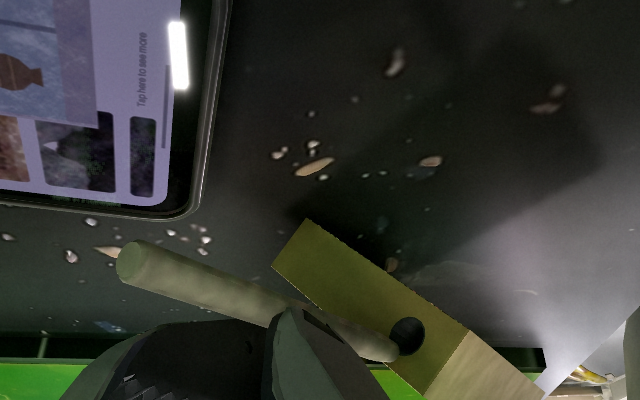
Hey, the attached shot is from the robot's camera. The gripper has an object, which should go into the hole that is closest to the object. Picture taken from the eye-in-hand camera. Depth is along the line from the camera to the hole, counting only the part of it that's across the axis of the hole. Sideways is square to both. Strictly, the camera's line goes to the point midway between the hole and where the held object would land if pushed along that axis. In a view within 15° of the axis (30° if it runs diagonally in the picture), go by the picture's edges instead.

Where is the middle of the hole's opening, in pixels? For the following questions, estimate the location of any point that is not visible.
(406, 336)
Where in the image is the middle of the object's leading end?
(394, 353)
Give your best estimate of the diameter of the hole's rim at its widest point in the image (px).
38 px
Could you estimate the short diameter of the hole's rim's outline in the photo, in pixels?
31 px
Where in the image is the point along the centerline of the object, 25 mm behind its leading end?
(329, 330)
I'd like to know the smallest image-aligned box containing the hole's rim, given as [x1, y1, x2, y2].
[390, 318, 423, 354]
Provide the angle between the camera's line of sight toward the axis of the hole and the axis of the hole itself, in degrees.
34.8 degrees
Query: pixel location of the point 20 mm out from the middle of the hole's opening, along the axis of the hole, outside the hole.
(357, 301)
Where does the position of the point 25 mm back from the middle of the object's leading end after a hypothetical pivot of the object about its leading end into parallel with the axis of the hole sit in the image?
(328, 310)
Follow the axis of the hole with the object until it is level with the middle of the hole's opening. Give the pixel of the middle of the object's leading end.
(396, 354)
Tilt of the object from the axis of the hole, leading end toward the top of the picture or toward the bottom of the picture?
up
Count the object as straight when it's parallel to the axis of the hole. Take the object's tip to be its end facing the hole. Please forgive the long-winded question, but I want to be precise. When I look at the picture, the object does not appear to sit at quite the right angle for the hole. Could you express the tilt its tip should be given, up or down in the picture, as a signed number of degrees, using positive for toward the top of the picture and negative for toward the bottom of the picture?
-6.7°
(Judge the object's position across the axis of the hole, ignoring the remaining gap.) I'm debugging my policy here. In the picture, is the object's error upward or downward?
Downward
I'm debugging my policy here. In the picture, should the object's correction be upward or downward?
Upward
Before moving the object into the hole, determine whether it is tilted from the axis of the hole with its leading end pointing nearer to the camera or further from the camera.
further
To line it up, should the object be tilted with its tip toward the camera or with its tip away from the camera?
Tilt it 6.0° with its tip toward the camera.
